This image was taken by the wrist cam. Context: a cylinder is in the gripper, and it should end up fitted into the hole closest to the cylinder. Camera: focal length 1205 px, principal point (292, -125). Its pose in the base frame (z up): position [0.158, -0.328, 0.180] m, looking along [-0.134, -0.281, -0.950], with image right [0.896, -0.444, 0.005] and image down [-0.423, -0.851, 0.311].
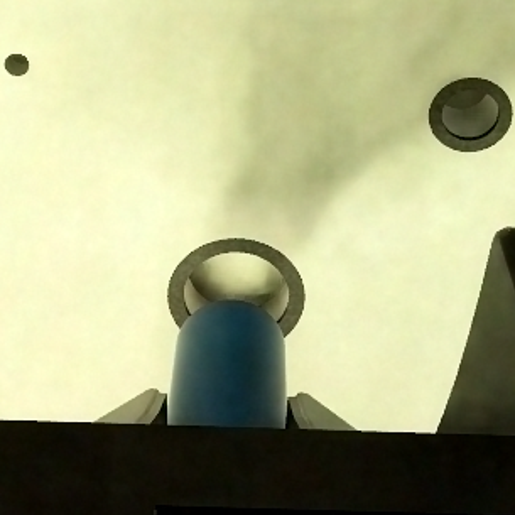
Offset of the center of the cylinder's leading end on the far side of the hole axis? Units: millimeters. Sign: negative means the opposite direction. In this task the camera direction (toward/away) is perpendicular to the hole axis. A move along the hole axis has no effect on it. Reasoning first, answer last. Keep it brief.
Leading end at (230, 347), hole at (236, 297)
Gap along the axis ≈ 18.7 mm
Pushed straight in, it lands at (235, 268)
Its miss has a component of 29.0 px towards the camera
Scale that way ≈ 5.23 px/mm
Offset = 29.0 / 5.23 = 5.5 mm
Answer: -5.5

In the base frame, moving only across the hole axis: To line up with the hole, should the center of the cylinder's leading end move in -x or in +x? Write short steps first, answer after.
Move right ≈ 0.4 mm, along [0.86, -0.50, 0.00]
Move away from the camera ≈ 5.5 mm, along [-0.50, -0.86, 0.00]
x: 0.4 × 0.86 + 5.5 × -0.5 = -2.4 mm
Answer: -x

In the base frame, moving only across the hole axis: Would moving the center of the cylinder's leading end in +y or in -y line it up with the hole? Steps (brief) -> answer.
Move right ≈ 0.4 mm, along [0.86, -0.50, 0.00]
Move away from the camera ≈ 5.5 mm, along [-0.50, -0.86, 0.00]
y: 0.4 × -0.5 + 5.5 × -0.86 = -4.9 mm
Answer: -y

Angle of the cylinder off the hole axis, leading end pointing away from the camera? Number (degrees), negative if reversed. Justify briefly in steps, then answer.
Leading end at (230, 347)
10 mm back along its center line: (228, 389)
If it were straight, that would be at (227, 397)
The difference has a component of 8.0 px towards the camera
At about 5.92 px/mm, that's 8.0 / 5.92 = 1.4 mm
Its rear end leans asin(1.4 / 10) = 8° that way, so its leading end points away from the camera
Answer: +8

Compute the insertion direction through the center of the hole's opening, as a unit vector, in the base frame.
[0.00, 0.00, -1.00]

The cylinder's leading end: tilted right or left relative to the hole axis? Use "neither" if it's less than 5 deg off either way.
neither

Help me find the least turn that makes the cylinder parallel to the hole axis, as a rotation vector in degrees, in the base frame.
[7, -4, 0]
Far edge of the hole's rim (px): (233, 341)
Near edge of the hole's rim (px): (239, 252)
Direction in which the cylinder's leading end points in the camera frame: [-0.02, -0.18, 0.98]
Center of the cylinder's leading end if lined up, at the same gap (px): (231, 379)
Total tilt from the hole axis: 8 deg
